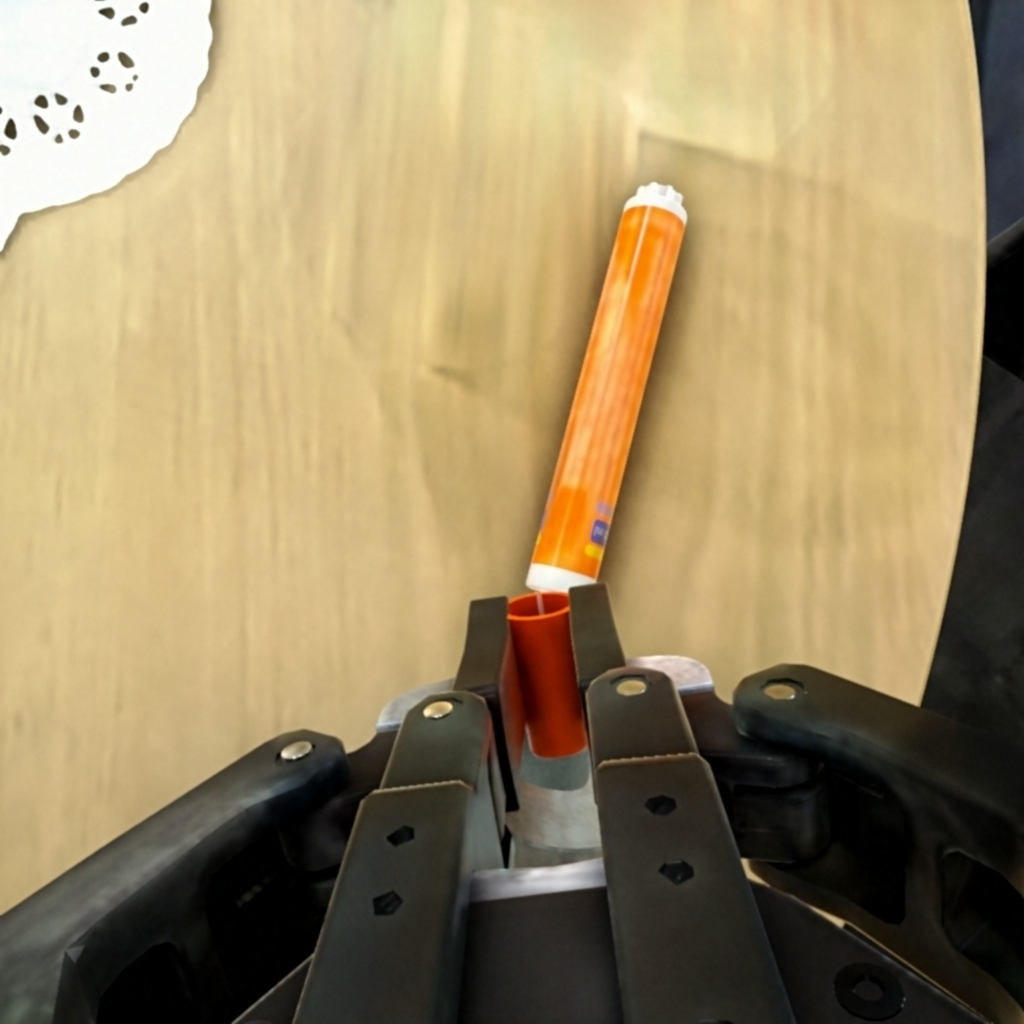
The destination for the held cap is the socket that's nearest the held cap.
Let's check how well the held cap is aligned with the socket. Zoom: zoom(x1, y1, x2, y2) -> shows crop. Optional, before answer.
zoom(460, 480, 800, 820)
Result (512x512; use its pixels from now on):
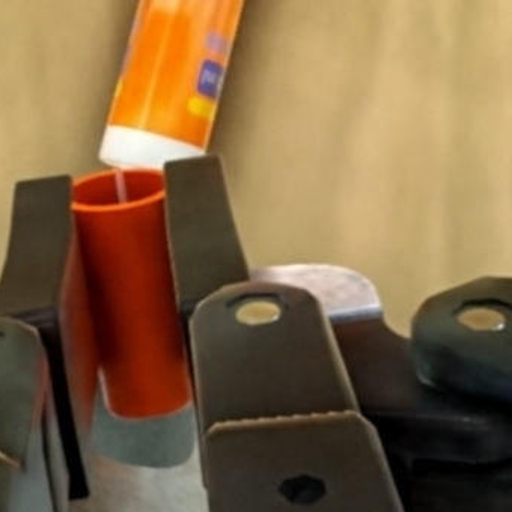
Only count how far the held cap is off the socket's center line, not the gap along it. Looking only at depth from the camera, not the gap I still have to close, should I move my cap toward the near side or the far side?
Toward the far side.
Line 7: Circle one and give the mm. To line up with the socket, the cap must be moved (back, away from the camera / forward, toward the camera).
Back, away from the camera, 2 mm
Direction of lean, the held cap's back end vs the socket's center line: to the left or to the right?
left
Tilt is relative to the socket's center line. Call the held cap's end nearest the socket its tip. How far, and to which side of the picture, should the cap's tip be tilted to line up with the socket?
24° to the left
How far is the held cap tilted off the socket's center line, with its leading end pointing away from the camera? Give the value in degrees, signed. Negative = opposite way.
-11
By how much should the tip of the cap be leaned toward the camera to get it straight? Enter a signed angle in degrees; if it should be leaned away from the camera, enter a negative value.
-11°
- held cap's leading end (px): [148, 399]
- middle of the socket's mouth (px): [135, 419]
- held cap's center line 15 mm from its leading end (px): [132, 285]
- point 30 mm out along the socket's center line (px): [197, 229]
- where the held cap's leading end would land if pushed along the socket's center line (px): [138, 430]
